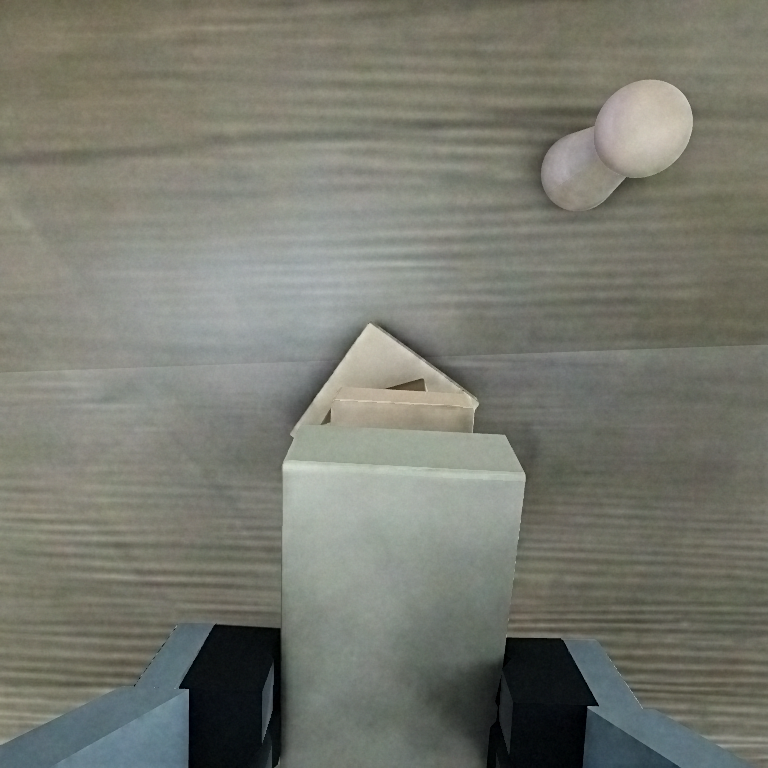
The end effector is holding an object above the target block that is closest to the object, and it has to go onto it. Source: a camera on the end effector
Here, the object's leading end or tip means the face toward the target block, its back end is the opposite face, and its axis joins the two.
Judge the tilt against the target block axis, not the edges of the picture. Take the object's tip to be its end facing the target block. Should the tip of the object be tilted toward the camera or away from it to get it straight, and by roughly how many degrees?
Away from the camera, 6°
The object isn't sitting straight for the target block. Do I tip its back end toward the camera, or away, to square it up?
Toward
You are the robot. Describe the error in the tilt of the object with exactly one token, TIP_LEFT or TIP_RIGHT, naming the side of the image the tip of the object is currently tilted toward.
TIP_LEFT
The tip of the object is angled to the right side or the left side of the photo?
It is angled to the left side.
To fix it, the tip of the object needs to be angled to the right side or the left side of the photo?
It needs to be angled to the right side.
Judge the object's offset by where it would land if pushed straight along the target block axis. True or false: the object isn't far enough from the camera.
True
